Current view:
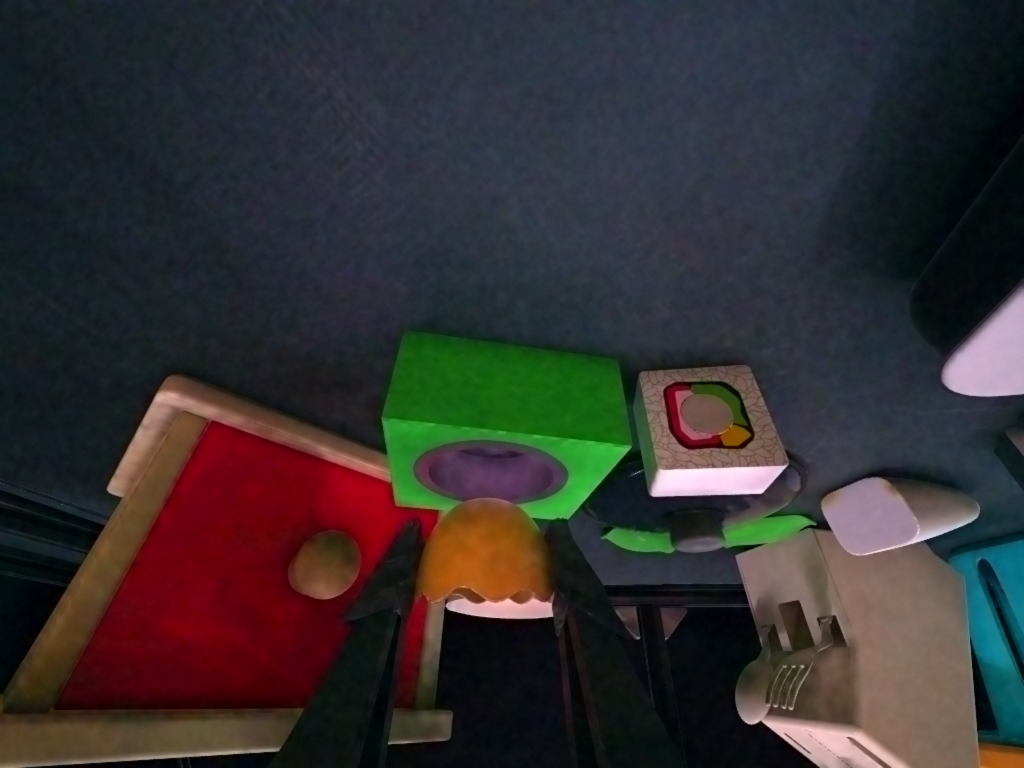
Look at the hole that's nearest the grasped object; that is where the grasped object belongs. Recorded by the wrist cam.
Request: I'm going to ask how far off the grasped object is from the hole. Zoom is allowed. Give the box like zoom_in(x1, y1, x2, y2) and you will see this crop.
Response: zoom_in(380, 380, 670, 670)
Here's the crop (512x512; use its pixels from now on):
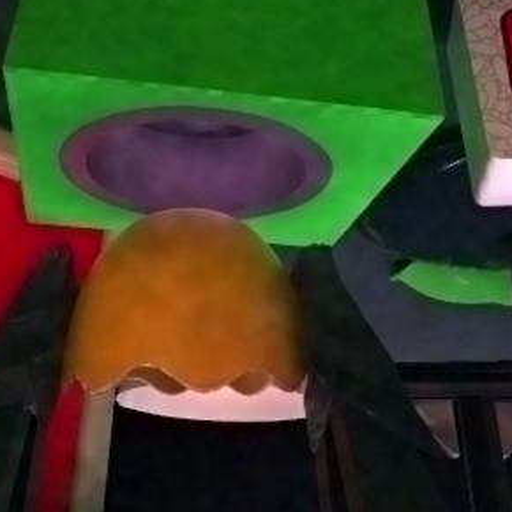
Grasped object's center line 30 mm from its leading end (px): [184, 387]

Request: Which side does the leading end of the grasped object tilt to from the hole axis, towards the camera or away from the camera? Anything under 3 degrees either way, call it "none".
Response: Towards
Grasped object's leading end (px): [191, 211]

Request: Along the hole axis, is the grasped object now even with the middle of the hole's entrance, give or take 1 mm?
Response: No
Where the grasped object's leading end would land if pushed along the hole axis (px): [193, 177]

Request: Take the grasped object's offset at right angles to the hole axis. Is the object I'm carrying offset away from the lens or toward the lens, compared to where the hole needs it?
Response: It's offset away from the lens.

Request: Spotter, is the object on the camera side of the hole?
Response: No
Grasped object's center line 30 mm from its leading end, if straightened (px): [180, 385]

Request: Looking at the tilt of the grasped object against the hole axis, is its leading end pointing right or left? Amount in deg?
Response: Left, 1.4 degrees
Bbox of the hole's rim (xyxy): [85, 120, 306, 212]
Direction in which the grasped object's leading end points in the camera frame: [0.01, -0.87, 0.49]
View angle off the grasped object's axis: 76.7 degrees
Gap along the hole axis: 6.8 mm
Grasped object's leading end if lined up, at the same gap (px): [193, 206]
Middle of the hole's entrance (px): [195, 172]
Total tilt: 7.5 degrees
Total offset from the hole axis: 2.8 mm
